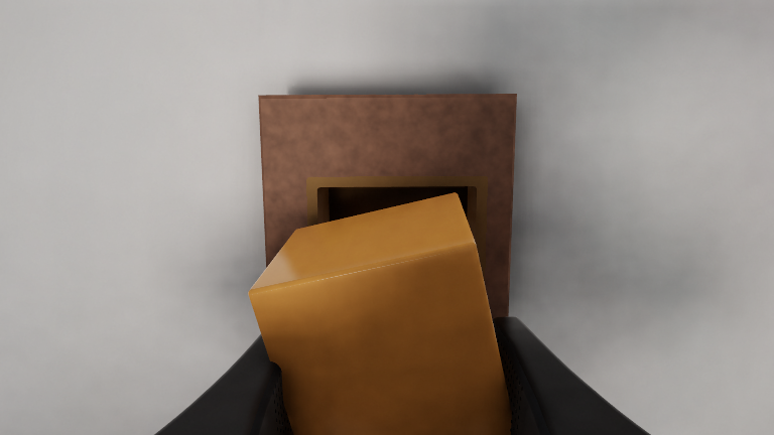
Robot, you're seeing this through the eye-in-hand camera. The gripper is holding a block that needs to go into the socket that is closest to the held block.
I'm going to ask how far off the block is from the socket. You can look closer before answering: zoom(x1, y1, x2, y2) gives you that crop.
zoom(170, 65, 540, 435)
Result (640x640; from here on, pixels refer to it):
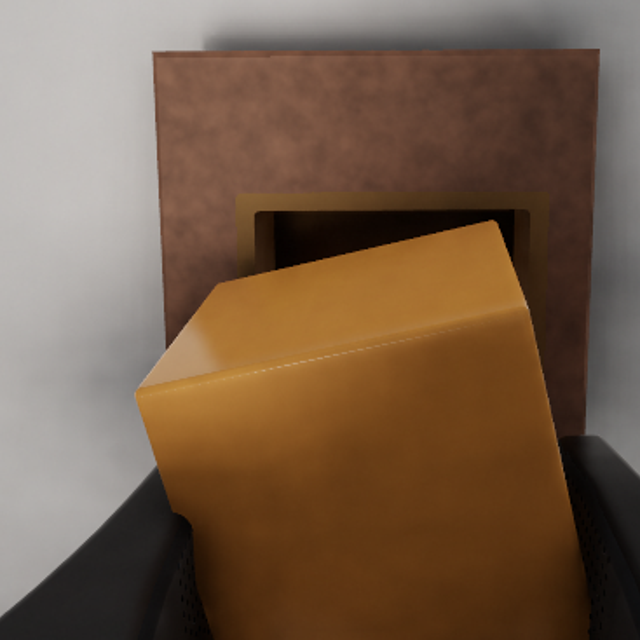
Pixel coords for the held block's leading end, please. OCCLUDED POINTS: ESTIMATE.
(386, 383)
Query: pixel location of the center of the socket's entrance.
(391, 343)
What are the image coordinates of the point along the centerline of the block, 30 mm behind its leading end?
(377, 484)
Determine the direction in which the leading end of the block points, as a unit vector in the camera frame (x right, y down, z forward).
[0.05, -0.25, 0.97]
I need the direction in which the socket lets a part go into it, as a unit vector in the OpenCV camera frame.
[0.04, -0.18, 0.98]
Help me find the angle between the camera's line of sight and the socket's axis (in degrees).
15°
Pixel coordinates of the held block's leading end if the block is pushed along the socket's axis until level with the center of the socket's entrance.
(387, 364)
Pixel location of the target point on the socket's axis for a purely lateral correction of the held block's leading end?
(390, 361)
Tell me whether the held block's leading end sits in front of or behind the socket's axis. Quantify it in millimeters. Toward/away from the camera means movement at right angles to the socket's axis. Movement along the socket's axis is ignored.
behind, 3.3 mm
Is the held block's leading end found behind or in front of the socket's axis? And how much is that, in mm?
behind, 3.3 mm
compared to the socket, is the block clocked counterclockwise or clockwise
counterclockwise
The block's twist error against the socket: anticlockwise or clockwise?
The twist error is anticlockwise.
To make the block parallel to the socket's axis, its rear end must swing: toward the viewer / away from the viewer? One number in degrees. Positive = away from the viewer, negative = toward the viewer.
-4
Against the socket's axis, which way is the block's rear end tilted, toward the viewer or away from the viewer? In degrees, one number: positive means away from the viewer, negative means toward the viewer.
4
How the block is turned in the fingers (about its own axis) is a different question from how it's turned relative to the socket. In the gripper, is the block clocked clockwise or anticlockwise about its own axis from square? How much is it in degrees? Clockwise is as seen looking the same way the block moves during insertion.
anticlockwise, 14°
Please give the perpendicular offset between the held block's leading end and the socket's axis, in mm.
3.3 mm
